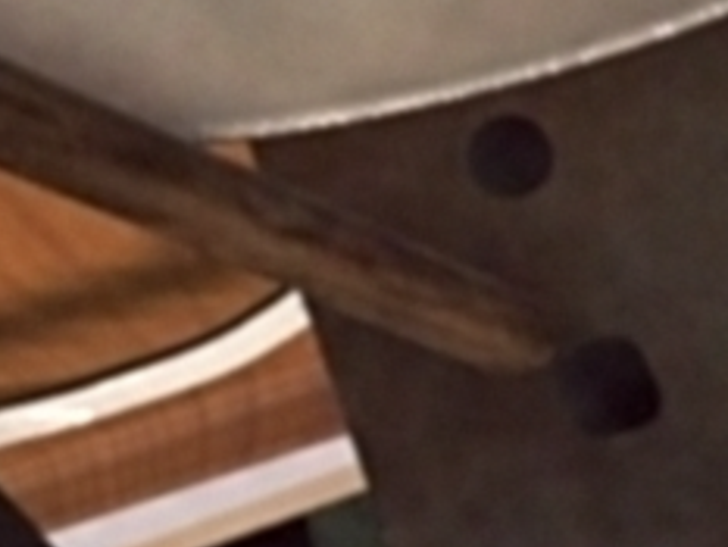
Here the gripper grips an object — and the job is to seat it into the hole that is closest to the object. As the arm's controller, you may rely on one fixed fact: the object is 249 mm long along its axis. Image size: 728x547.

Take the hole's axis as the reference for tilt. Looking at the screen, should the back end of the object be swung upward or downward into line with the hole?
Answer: upward
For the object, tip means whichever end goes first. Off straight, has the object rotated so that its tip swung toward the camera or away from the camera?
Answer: Toward the camera
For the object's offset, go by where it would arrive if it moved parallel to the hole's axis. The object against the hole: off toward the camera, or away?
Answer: away
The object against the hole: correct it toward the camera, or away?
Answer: toward the camera
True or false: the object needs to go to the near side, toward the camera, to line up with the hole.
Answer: True
